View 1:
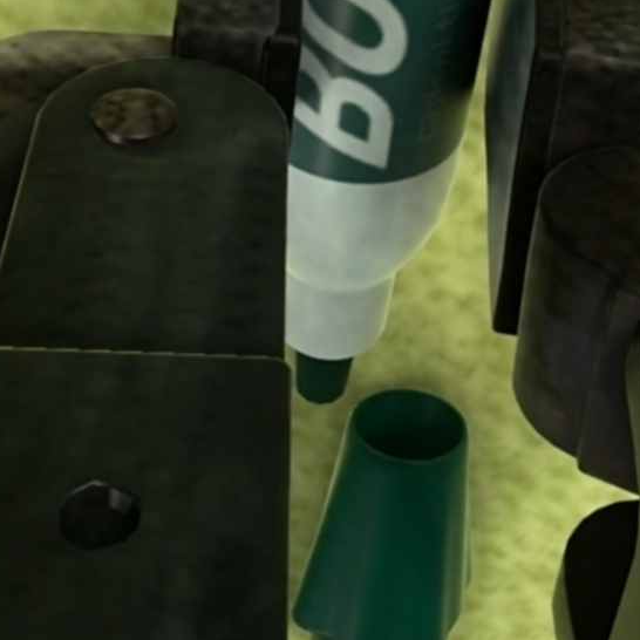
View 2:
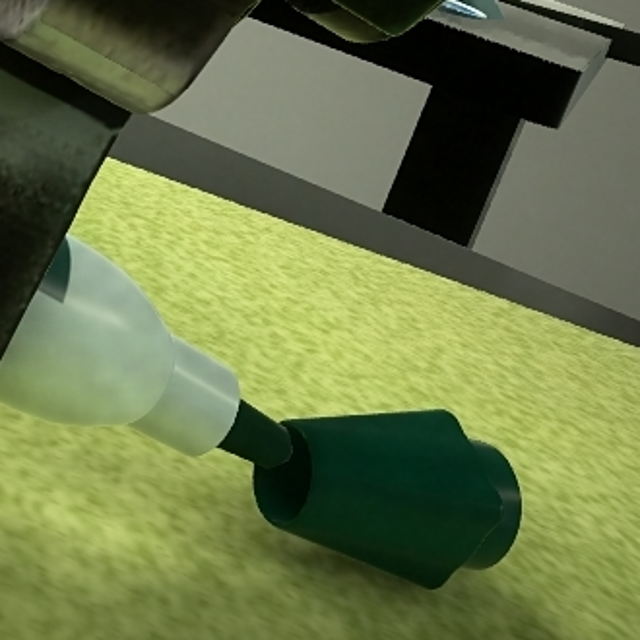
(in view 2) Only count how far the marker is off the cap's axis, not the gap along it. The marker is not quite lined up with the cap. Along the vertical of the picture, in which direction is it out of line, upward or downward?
Upward
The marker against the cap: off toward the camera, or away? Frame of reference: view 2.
toward the camera
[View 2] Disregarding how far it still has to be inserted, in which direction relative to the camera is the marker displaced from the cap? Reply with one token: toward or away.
toward
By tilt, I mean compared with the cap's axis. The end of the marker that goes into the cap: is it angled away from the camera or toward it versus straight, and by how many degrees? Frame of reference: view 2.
Away from the camera, 7.6°
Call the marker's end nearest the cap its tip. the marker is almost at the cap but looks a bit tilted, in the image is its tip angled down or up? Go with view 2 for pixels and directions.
its tip is angled down.
